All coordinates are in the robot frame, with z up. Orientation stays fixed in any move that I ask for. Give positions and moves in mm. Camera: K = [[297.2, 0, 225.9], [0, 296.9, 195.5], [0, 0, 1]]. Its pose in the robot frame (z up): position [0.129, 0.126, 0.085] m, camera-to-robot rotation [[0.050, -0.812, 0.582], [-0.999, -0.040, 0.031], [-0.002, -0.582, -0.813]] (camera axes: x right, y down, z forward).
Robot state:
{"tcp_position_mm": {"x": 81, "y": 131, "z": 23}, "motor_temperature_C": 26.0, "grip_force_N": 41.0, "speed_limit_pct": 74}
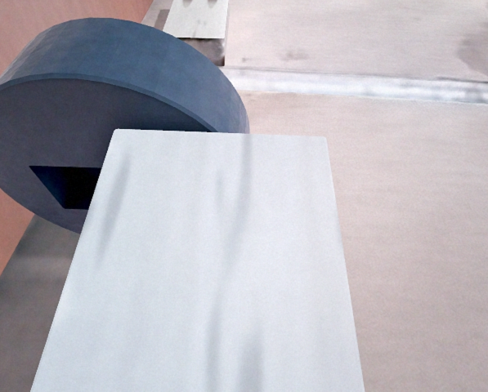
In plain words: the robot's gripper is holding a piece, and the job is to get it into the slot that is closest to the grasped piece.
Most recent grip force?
41.0 N
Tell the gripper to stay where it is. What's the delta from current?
{"x": 0, "y": 0, "z": 0}
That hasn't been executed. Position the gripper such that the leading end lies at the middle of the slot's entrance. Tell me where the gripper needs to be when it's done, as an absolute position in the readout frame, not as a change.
{"x": 85, "y": 160, "z": 4}
